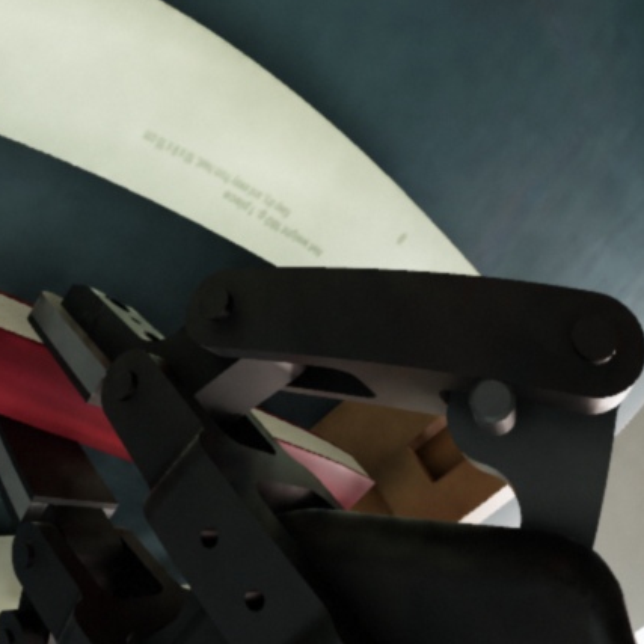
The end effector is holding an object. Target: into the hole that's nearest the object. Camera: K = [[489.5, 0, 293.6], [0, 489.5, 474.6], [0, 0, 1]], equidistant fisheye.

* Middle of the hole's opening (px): [351, 517]
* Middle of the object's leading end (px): [337, 494]
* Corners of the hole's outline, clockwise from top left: [311, 520], [369, 474], [394, 514], [332, 560]
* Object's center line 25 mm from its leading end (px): [307, 481]
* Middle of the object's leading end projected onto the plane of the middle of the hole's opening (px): [358, 503]
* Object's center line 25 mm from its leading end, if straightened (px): [306, 480]
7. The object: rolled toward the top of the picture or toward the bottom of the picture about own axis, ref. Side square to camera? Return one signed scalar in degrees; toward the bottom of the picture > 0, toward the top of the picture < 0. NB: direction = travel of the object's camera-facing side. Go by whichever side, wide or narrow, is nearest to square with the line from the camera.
25
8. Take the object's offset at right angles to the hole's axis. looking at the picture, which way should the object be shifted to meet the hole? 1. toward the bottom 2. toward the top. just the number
1
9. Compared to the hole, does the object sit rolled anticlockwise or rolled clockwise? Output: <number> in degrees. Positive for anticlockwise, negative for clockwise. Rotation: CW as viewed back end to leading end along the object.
8
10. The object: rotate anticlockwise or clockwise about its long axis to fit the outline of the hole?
Clockwise
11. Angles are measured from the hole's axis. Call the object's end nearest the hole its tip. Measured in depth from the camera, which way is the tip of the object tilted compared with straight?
Away from the camera
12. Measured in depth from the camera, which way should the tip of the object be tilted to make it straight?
Toward the camera
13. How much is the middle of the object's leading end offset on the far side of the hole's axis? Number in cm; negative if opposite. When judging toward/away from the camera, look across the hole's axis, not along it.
-0.08
